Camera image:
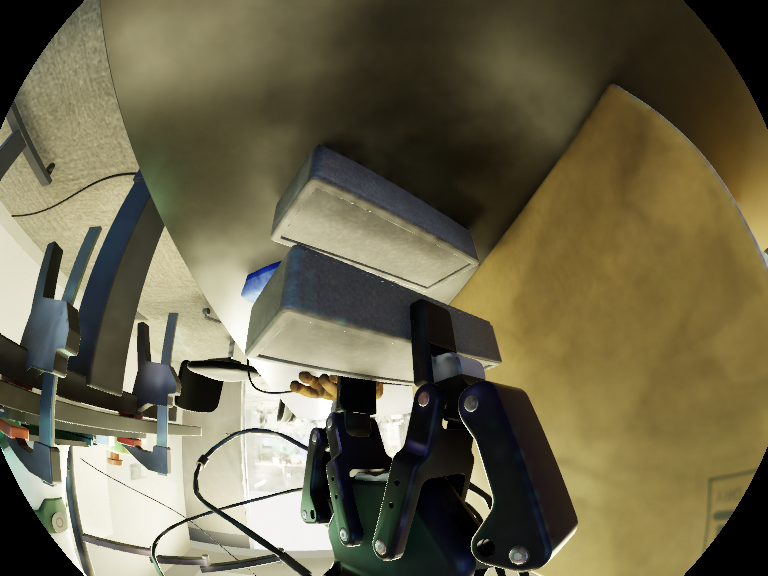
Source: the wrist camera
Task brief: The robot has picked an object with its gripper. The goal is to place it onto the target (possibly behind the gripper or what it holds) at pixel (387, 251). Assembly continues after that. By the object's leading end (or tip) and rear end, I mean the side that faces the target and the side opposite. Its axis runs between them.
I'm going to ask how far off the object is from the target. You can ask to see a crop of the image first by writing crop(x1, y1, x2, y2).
crop(150, 50, 600, 500)
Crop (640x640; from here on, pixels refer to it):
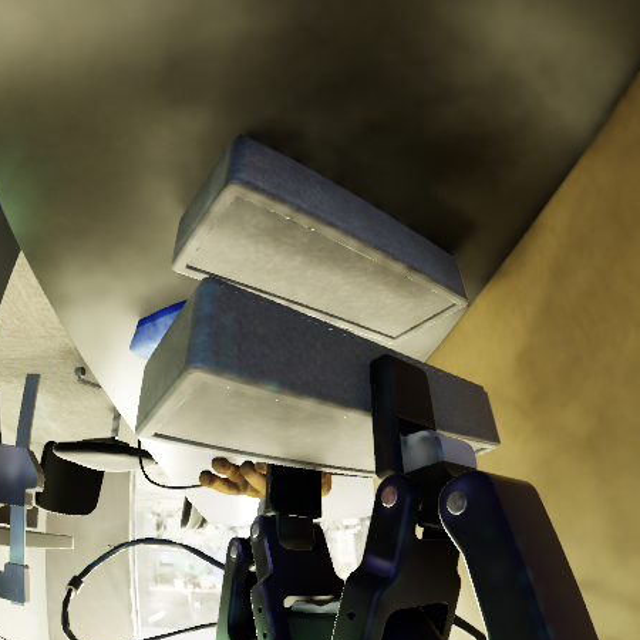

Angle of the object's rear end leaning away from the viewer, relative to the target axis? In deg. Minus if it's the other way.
-6

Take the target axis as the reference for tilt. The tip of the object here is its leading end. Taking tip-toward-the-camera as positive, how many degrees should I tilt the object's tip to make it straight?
6 degrees

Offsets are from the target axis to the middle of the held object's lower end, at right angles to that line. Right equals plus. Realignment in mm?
3.6 mm

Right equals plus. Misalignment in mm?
-3.6 mm

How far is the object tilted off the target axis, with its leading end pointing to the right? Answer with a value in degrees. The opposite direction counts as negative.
0

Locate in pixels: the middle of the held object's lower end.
(337, 376)

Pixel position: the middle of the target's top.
(337, 285)

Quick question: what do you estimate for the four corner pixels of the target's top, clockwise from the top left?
(230, 177), (473, 302), (394, 346), (166, 270)

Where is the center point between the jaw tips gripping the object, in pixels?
(339, 389)

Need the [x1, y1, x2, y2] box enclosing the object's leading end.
[146, 270, 485, 427]

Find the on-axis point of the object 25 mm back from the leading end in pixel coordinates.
(343, 441)

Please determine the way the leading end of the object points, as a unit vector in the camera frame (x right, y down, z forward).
[-0.08, -0.83, 0.55]

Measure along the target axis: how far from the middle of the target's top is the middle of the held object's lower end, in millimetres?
39.9 mm

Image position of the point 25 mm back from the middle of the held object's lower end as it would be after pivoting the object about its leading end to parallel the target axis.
(343, 443)

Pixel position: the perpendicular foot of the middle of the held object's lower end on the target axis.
(346, 375)

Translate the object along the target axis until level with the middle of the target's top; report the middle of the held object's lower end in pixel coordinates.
(328, 286)
